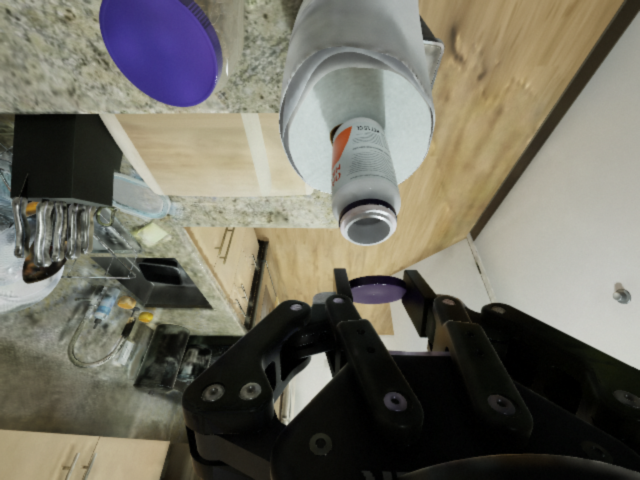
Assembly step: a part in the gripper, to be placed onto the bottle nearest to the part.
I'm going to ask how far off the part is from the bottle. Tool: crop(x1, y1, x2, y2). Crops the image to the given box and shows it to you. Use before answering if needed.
crop(300, 160, 440, 300)
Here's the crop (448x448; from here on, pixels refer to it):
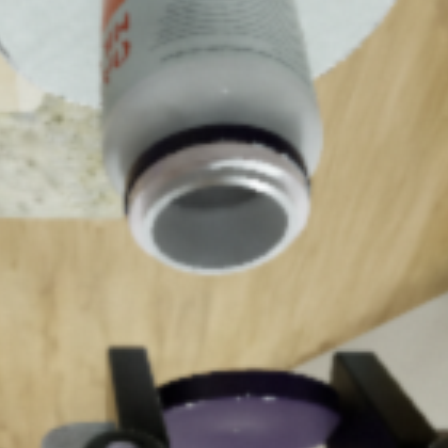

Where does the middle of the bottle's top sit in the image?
[219, 230]

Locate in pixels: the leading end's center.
[237, 407]

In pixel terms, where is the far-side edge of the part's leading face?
[241, 438]

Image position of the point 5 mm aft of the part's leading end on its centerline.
[239, 432]

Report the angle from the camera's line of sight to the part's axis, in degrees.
70°

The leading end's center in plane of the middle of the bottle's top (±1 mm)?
no

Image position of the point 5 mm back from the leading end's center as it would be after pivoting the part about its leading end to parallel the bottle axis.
[240, 431]

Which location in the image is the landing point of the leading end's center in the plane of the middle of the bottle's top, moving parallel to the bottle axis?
[221, 254]

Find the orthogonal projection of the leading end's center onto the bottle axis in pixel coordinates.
[236, 386]

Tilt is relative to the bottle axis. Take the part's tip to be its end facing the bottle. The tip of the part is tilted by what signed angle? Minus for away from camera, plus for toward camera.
+8°

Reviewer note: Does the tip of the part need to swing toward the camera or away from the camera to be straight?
The tip needs to swing 8° away from the camera.

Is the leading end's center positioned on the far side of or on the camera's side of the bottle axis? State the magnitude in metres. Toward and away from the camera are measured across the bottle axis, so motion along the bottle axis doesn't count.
far side, 0.008 m

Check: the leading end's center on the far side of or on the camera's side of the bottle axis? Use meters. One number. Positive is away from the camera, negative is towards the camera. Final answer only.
0.008
